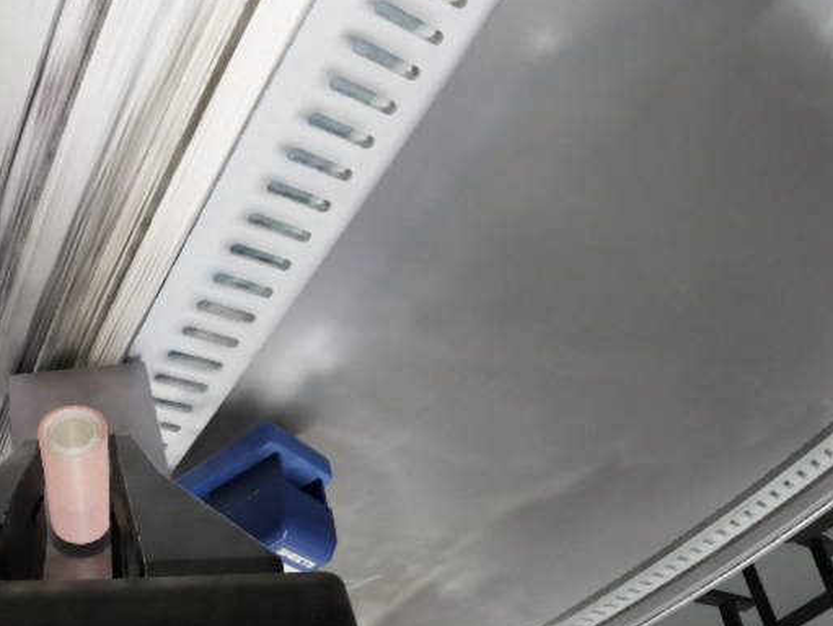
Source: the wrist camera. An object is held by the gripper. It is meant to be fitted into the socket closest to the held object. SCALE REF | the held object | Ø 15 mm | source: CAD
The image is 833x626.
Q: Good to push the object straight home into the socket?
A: Yes. It's lined up and straight, so slide it straight in.
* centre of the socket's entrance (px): (81, 529)
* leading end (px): (81, 518)
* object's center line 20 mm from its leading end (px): (76, 471)
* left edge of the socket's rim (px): (47, 531)
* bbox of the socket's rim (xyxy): [47, 501, 114, 558]
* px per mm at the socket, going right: 3.9
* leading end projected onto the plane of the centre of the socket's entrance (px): (81, 528)
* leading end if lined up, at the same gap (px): (80, 518)
